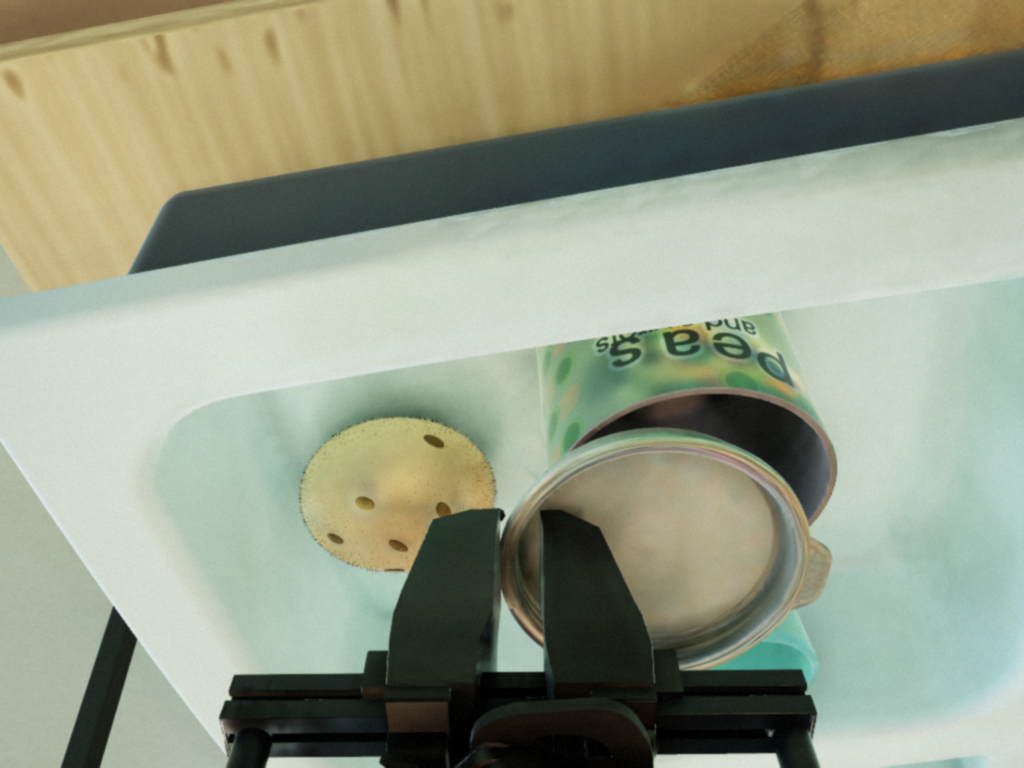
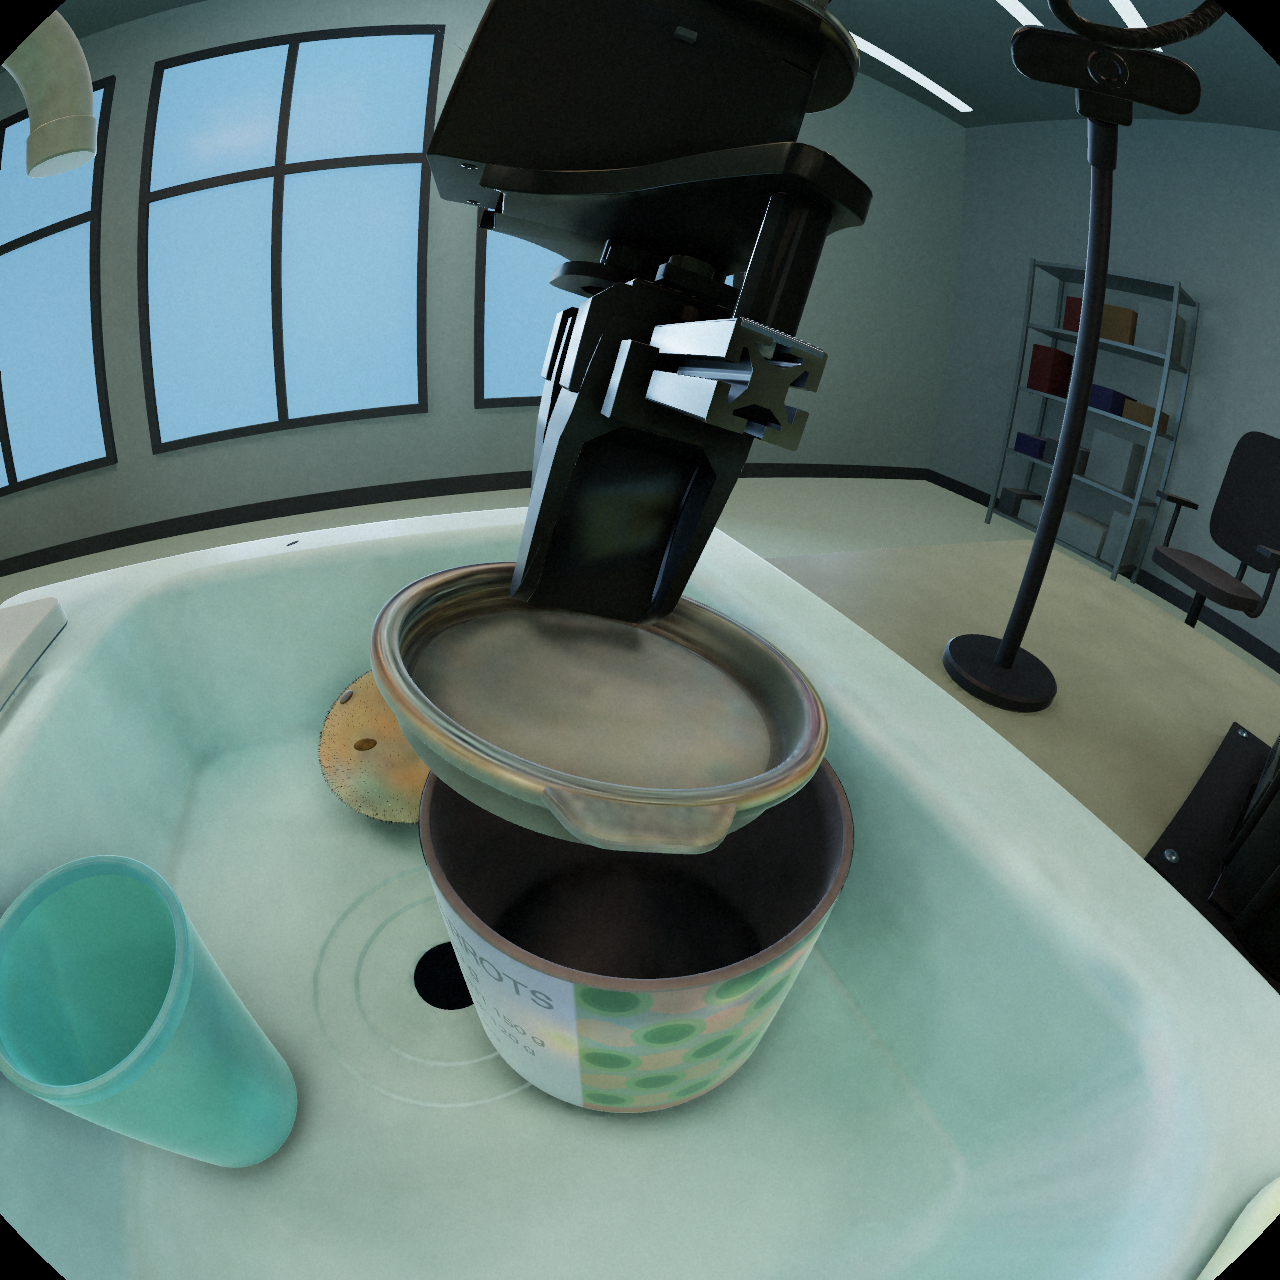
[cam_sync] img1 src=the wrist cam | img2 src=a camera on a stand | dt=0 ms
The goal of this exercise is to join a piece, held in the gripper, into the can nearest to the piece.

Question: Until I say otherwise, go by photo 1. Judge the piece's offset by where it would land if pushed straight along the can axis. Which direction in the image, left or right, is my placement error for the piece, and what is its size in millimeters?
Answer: Left, 11.3 mm

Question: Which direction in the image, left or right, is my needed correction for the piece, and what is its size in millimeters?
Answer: Right, 11.3 mm

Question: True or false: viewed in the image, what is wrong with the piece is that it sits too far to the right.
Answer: False

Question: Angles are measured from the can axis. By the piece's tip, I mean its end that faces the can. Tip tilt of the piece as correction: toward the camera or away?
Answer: As correction, the tip should be tilted 12° toward the camera.

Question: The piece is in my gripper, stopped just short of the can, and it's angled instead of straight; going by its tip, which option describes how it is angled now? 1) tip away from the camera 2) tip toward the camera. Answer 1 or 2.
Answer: 1

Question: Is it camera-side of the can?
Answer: No.

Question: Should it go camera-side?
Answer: Yes.

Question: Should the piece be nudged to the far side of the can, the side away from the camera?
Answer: No
